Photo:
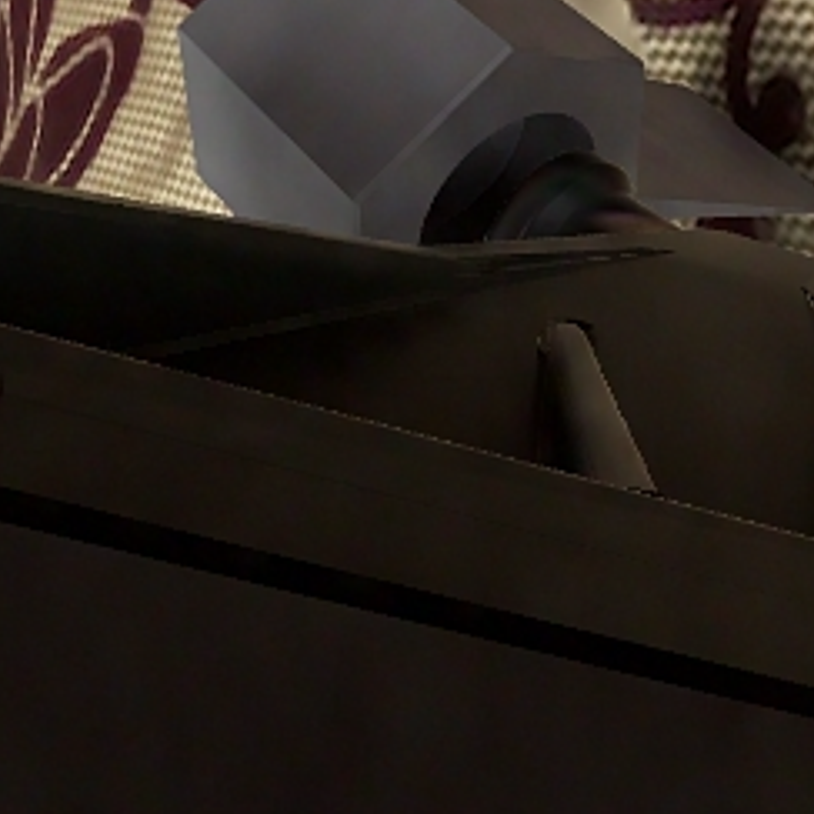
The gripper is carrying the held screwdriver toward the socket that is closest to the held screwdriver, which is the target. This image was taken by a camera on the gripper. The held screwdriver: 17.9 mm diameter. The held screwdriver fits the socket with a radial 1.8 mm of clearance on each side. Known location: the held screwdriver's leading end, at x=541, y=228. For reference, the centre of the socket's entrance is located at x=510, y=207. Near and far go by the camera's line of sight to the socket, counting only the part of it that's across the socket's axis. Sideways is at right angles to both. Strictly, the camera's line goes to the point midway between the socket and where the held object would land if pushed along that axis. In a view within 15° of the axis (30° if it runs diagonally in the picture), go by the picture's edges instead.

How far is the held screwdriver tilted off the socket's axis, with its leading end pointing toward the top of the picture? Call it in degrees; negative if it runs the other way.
-7

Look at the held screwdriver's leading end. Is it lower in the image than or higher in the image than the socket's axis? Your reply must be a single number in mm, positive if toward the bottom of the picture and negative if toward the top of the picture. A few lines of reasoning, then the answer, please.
Leading end at x=541, y=228, socket at x=510, y=207
Gap along the axis ≈ 4.7 mm
Pushed straight in, it lands at x=512, y=202
Its miss has a component of 5.1 px toward the top of the picture
Scale that way ≈ 10.38 px/mm
Offset = 5.1 / 10.38 = 0.5 mm
=> -0.5

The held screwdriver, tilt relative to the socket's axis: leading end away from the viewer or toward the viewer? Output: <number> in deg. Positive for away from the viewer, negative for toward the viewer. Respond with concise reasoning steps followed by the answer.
If it were straight, the held screwdriver would be seen about 56° from end-on
It's seen about 59° from end-on
Its tail end leans 59 - 56 = 3° away from the viewer, so its leading end points toward the viewer
=> -3
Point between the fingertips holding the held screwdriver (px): x=648, y=322
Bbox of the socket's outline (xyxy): [418, 113, 595, 299]
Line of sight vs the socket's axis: 54°
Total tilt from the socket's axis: 7°
